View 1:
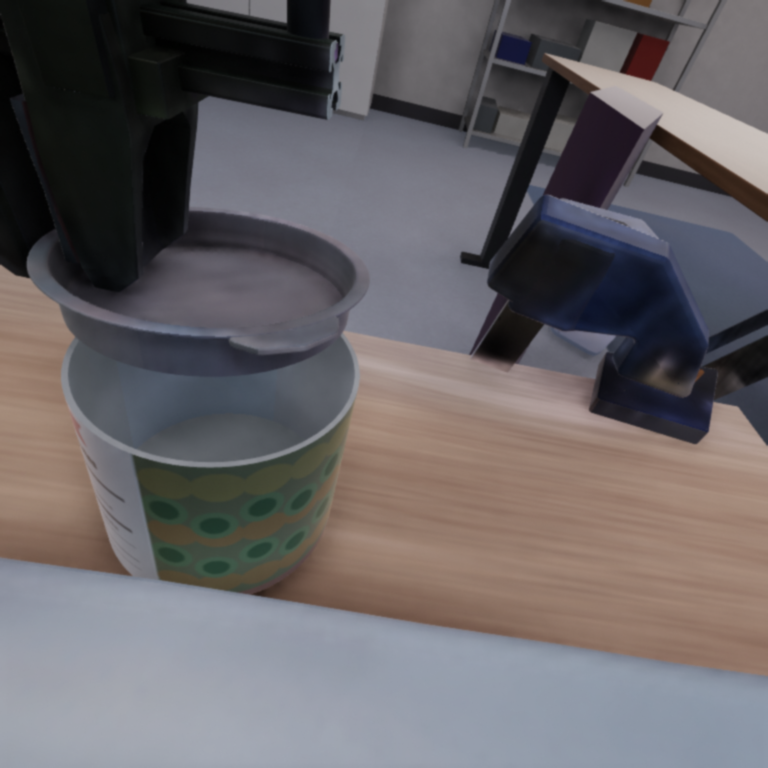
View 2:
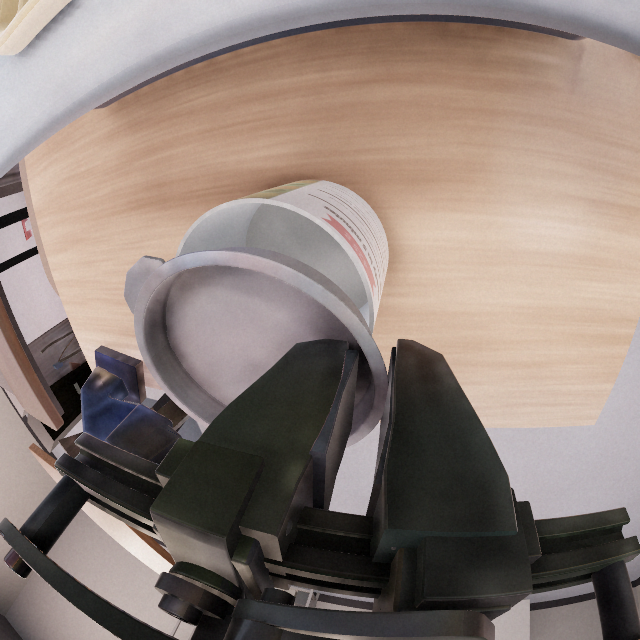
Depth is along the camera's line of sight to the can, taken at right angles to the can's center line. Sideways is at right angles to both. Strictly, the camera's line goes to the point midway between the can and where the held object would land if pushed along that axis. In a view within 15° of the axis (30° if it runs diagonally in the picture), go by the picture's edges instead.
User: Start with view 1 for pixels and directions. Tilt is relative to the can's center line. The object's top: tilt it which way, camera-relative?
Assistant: Toward the camera.

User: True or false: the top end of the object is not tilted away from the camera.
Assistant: False

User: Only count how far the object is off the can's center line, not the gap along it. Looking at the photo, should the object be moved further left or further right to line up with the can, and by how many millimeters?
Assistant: Further right, 1.3 mm

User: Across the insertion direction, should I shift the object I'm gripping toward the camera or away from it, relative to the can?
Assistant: I should shift it toward the camera.

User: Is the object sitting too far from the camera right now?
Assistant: Yes
